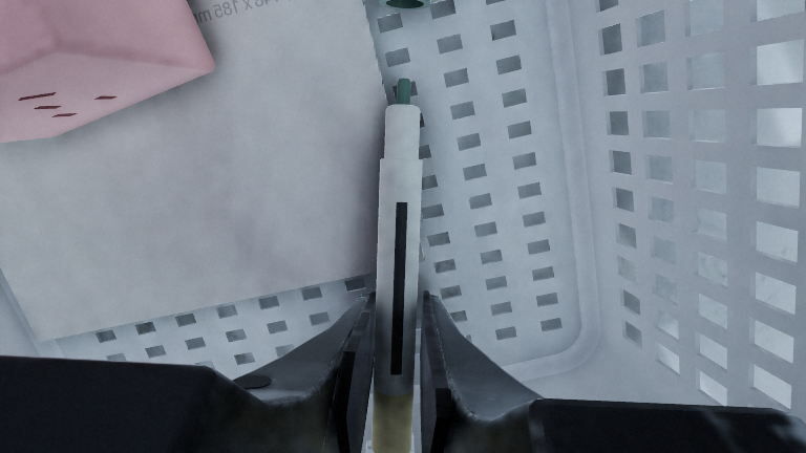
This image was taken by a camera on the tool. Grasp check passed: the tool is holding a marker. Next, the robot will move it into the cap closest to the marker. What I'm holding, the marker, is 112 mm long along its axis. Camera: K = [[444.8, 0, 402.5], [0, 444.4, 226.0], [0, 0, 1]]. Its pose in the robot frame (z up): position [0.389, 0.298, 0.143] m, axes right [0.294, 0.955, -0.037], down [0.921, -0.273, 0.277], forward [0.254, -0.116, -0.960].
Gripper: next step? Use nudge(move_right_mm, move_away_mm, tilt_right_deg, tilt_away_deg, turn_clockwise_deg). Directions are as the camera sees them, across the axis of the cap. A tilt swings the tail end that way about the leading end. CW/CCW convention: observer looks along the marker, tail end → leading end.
nudge(-0.4, -3.0, 0, 8, 0)
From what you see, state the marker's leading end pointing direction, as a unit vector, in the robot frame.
[-0.93, 0.32, -0.18]
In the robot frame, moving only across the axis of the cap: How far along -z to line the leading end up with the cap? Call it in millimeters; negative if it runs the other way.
-3.1
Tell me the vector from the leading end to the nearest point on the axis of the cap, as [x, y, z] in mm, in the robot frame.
[-0.2, -0.2, 3.1]
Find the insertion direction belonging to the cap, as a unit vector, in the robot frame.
[-0.95, 0.32, -0.04]
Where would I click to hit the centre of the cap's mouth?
(404, 3)
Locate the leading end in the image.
(404, 77)
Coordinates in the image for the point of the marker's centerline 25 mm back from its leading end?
(401, 166)
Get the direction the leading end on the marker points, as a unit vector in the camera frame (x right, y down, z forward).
[0.03, -0.99, -0.10]
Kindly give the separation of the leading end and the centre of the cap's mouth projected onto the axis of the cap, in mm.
18.6
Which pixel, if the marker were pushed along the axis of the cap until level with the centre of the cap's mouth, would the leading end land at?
(406, 6)
